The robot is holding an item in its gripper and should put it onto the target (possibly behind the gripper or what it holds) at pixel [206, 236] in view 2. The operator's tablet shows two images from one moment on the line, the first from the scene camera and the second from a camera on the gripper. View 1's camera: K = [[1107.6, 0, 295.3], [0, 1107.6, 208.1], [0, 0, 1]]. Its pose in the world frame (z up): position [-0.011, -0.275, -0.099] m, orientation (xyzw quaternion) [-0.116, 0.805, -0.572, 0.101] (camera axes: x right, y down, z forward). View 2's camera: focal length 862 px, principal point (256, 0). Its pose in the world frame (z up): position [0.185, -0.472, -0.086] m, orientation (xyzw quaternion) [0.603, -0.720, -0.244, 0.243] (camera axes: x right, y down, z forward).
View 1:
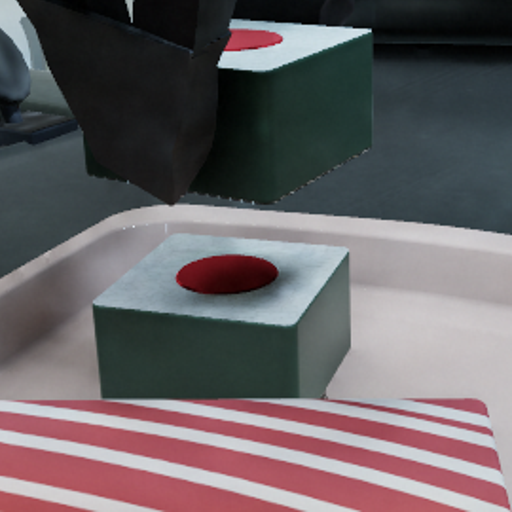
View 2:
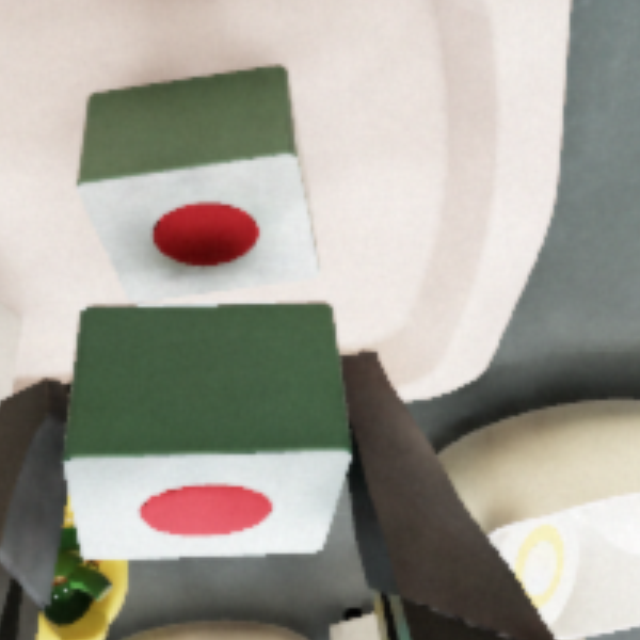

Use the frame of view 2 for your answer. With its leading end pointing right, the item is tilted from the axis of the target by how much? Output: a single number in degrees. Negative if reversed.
0
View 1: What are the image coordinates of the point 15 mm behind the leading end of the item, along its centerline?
(229, 76)
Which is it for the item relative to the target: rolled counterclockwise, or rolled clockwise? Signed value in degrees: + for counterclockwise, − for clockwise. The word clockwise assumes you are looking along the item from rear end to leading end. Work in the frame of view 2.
-12
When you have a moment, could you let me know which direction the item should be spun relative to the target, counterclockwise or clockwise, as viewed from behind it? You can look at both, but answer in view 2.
Counterclockwise
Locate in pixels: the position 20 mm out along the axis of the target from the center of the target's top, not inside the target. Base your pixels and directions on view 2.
(207, 346)
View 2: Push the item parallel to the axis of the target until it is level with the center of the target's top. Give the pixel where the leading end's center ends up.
(204, 246)
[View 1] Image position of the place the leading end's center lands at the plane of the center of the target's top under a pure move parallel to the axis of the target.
(239, 275)
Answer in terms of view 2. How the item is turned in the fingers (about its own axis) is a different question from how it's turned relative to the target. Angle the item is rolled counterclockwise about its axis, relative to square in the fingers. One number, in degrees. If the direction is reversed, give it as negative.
-7
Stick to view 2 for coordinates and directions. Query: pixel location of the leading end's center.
(205, 363)
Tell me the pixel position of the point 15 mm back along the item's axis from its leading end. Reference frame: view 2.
(205, 464)
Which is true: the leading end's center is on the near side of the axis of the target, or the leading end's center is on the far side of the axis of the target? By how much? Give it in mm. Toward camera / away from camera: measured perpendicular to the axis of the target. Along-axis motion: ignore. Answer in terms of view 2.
2.9 mm to the far side
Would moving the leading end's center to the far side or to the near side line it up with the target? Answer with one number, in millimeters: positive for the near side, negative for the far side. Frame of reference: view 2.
+2.9
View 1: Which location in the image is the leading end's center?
(233, 161)
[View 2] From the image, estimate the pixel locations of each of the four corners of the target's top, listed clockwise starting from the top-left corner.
(71, 186), (297, 153), (322, 280), (128, 306)
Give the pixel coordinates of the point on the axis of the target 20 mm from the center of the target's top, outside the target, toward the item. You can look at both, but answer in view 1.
(221, 166)
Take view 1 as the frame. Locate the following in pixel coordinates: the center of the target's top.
(226, 272)
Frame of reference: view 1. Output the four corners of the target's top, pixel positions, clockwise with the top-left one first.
(85, 303), (172, 230), (352, 245), (294, 325)
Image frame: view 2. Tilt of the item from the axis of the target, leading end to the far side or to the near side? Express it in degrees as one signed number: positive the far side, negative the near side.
0
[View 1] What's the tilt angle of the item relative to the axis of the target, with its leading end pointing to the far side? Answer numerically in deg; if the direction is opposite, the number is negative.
0
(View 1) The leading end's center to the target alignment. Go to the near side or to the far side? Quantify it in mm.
1.9 mm to the far side
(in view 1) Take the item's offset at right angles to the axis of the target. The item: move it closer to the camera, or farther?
Farther
